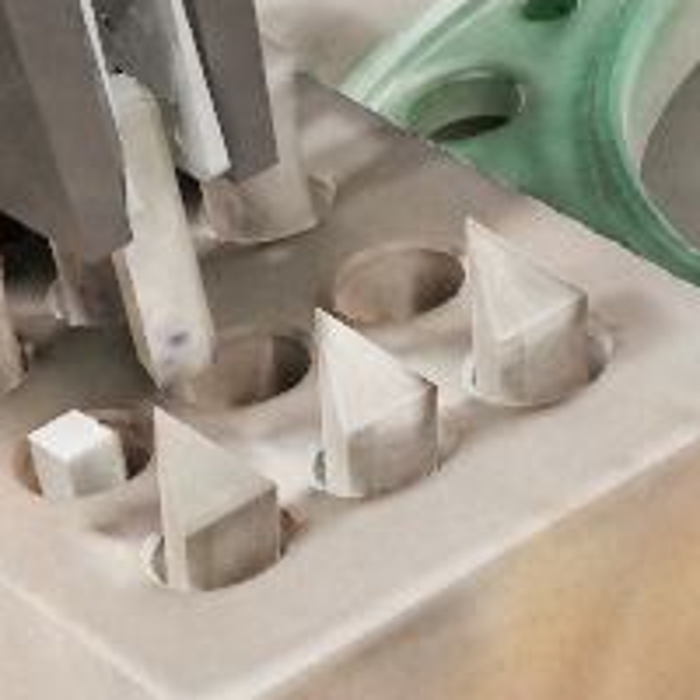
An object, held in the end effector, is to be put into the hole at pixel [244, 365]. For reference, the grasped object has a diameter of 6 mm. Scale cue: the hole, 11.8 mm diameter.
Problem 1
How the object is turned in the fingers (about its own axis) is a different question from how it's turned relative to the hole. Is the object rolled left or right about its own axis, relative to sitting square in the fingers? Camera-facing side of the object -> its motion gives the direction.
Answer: Left
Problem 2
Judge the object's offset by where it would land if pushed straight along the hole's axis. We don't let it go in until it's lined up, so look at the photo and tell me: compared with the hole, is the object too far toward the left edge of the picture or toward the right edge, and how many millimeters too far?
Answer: Toward the left edge, 5.2 mm
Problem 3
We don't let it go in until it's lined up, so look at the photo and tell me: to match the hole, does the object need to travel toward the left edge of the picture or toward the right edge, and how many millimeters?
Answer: Toward the right edge, 5.2 mm
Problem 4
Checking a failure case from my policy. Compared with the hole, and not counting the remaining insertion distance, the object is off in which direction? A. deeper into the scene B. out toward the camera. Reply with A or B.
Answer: B
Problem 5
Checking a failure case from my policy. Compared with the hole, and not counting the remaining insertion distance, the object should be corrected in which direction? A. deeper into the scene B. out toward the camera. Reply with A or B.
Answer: A
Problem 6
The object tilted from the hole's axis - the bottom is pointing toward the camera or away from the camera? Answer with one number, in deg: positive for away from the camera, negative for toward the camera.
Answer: -1
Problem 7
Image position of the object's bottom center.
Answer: [181, 361]
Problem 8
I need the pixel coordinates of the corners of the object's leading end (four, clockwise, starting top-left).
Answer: [138, 358], [202, 334], [224, 364], [159, 388]
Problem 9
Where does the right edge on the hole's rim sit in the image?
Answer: [312, 348]
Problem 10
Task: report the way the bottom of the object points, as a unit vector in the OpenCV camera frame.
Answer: [0.23, 0.84, 0.50]
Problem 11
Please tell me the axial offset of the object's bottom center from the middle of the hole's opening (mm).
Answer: 3.9 mm
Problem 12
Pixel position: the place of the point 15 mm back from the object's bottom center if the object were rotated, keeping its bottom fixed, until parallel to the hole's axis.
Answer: [144, 214]
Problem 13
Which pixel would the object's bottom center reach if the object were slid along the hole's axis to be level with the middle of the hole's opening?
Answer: [190, 398]
